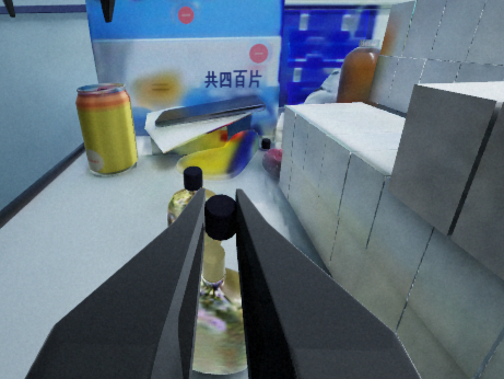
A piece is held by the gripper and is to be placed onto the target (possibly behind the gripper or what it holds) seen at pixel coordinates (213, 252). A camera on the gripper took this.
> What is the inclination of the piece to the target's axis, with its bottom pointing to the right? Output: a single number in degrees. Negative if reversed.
-0.8
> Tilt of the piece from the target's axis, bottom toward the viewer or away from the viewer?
Away
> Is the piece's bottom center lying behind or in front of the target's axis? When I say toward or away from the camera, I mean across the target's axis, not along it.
Behind
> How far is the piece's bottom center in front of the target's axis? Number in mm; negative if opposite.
-2.4
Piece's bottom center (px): [220, 227]
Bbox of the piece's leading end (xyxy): [204, 214, 237, 241]
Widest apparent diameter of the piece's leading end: 32 px
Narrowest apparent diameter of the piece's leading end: 27 px
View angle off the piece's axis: 41.5°
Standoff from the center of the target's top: 12.7 mm
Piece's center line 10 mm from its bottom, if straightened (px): [220, 209]
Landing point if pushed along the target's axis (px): [221, 248]
